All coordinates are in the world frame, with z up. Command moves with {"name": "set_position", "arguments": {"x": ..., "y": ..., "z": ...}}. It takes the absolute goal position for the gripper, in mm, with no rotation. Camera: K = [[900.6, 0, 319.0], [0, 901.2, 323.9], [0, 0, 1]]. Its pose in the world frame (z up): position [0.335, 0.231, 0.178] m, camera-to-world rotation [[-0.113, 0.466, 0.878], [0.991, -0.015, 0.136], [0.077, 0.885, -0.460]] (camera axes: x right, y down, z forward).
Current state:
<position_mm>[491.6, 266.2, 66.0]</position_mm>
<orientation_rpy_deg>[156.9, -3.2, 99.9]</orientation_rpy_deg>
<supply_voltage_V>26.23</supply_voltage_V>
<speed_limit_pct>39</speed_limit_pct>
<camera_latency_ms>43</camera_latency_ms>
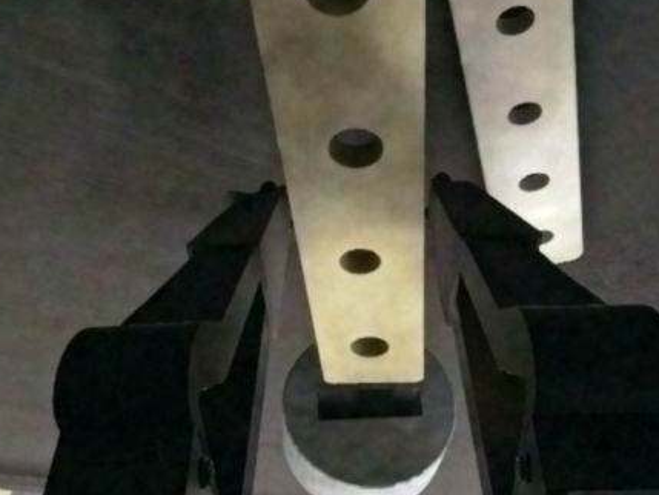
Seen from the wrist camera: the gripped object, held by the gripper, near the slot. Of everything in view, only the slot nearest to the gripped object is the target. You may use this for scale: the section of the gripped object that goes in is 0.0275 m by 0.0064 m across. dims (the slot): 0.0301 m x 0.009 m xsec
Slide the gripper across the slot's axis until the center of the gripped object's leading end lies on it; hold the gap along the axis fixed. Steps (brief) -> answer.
Now at [491.6, 266.2, 66.0]
Move by [0.0, -0.6, 3.8]
x: 491.6 + 0.0 = 491.6
y: 266.2 - 0.6 = 265.6
z: 66.0 + 3.8 = 69.8
Answer: {"name": "set_position", "arguments": {"x": 491.6, "y": 265.6, "z": 69.8}}

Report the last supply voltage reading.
26.23 V

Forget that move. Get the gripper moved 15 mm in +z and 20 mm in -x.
{"name": "set_position", "arguments": {"x": 471.6, "y": 266.2, "z": 81.0}}
